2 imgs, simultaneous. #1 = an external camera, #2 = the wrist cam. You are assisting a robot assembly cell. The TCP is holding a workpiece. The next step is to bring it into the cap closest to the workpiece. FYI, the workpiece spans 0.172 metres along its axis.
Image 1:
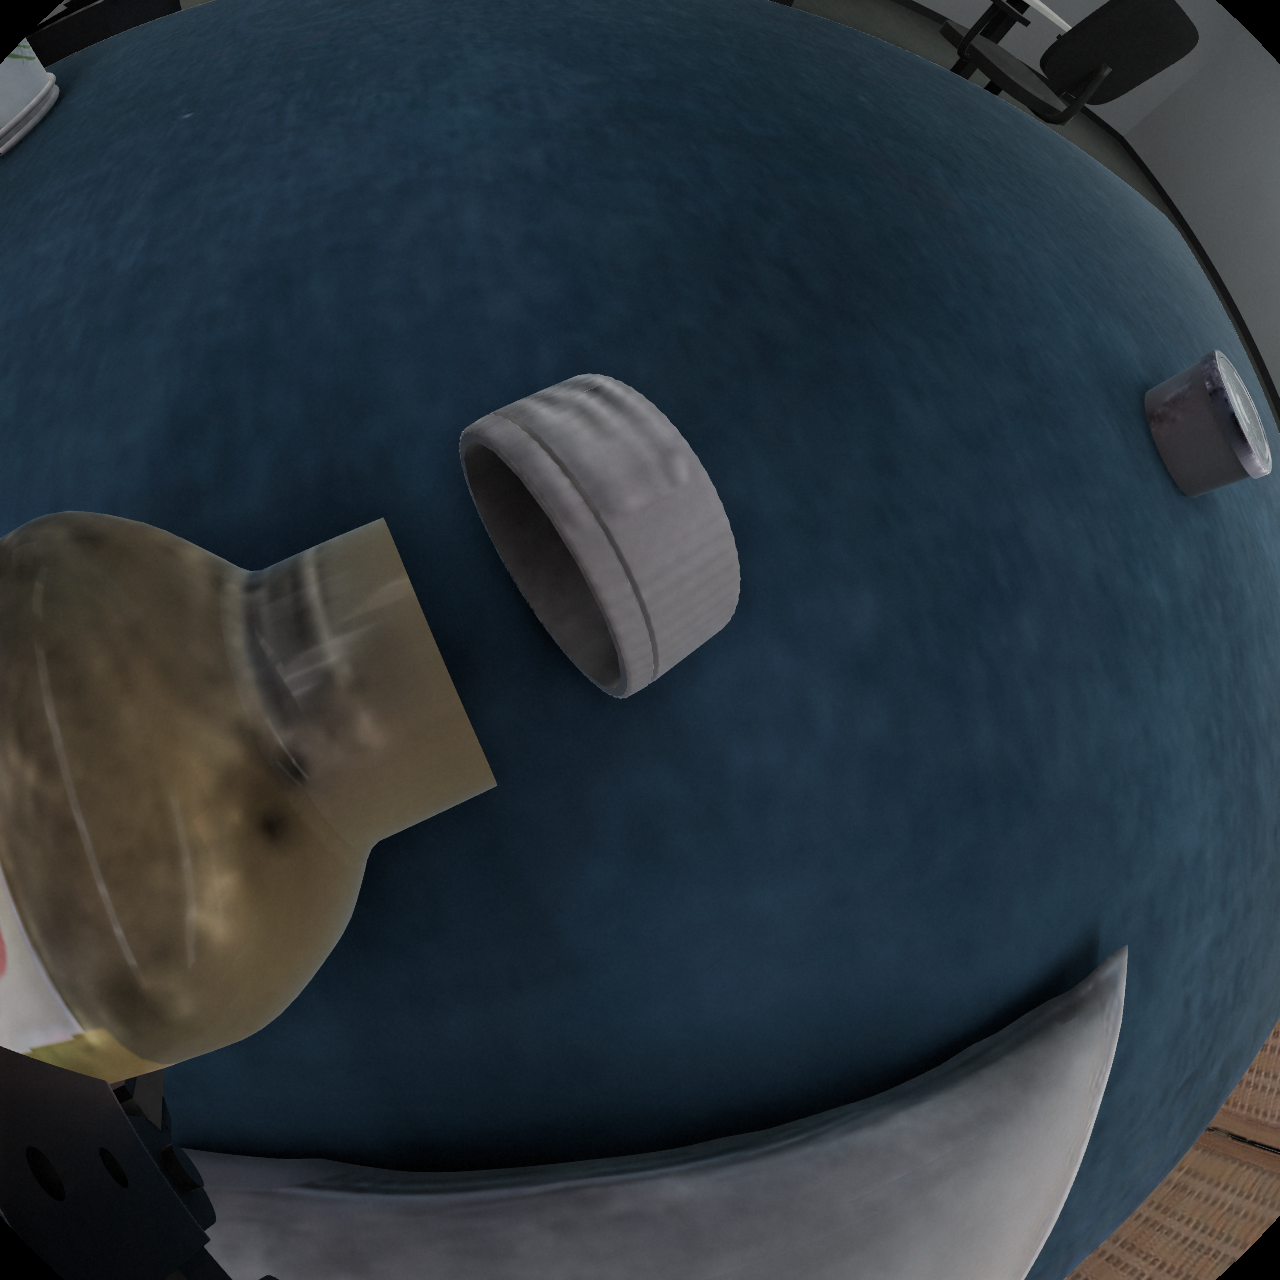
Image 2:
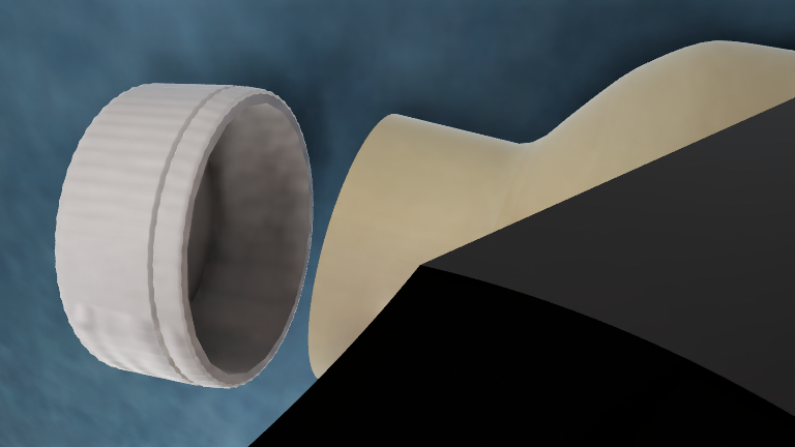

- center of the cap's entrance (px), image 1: x=535, y=568
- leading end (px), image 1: x=435, y=653
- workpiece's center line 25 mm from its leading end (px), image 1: x=255, y=735
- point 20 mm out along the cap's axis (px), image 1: x=403, y=652
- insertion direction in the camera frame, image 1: [0.79, -0.54, 0.29]
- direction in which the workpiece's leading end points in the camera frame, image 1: [0.85, -0.39, 0.34]
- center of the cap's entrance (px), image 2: x=256, y=239
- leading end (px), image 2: x=364, y=248
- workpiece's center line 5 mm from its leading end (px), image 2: x=401, y=258
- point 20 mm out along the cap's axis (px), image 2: x=397, y=256
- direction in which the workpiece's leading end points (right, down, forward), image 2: [-0.94, -0.26, 0.23]
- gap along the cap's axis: 16.6 mm
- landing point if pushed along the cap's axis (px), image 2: x=246, y=234
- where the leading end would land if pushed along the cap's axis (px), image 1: x=548, y=581
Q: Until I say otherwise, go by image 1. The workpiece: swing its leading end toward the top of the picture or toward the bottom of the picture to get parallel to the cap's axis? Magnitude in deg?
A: up, 9 degrees
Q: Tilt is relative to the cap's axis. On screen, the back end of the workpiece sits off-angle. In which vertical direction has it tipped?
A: Up
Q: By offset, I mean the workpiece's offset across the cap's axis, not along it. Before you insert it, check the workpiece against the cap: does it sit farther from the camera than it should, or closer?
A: Closer
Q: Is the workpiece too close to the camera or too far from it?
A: Too close
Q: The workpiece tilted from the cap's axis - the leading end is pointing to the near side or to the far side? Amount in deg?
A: far side, 2 degrees
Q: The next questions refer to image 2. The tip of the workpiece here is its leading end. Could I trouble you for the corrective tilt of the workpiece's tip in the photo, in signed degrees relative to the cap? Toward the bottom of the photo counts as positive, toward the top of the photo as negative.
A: +9°
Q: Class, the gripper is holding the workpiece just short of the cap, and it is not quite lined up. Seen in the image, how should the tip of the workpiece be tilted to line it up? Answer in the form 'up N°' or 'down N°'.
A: down 9°
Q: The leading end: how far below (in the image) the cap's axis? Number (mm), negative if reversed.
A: -0.5
